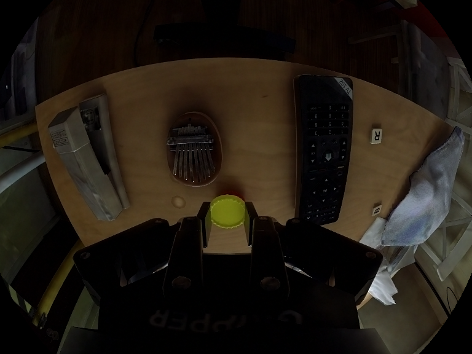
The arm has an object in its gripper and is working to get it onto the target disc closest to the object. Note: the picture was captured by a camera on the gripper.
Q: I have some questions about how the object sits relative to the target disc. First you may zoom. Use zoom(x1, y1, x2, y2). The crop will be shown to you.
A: zoom(170, 120, 270, 220)
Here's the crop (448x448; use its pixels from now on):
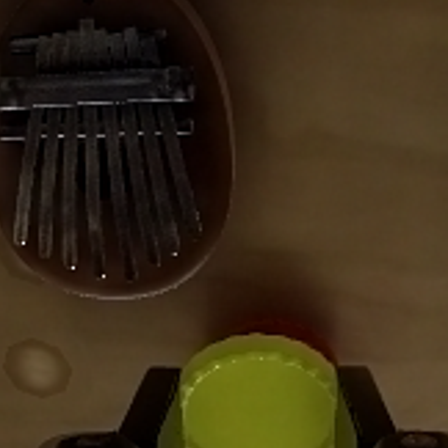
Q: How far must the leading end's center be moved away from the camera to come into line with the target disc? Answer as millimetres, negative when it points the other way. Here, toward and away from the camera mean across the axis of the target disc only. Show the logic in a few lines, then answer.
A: Leading end at (259, 403), target disc at (275, 392)
Gap along the axis ≈ 32.5 mm
Pushed straight on, it lands at (259, 314)
Its miss has a component of 78.2 px towards the camera
Scale that way ≈ 3.63 px/mm
Offset = 78.2 / 3.63 = 21.5 mm
Answer: 21.5
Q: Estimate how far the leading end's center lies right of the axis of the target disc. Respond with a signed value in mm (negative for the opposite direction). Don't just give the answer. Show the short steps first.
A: Leading end at (259, 403), target disc at (275, 392)
Gap along the axis ≈ 32.5 mm
Pushed straight on, it lands at (259, 314)
Its miss has a component of 14.8 px left
Scale that way ≈ 4.4 px/mm
Offset = 14.8 / 4.4 = 3.4 mm
Answer: -3.4
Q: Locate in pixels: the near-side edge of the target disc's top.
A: (275, 335)
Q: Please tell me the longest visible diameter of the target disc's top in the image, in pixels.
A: 136
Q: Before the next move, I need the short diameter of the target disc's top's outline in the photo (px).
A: 107
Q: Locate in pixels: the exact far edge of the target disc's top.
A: (275, 443)
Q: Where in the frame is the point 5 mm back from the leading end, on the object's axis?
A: (258, 420)
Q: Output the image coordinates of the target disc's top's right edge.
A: (343, 391)
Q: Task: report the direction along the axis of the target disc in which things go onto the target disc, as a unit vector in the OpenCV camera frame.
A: [-0.04, -0.45, 0.89]
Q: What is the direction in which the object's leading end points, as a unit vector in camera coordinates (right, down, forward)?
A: [-0.03, -0.46, 0.89]
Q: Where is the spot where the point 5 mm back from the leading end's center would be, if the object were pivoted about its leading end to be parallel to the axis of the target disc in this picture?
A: (259, 419)
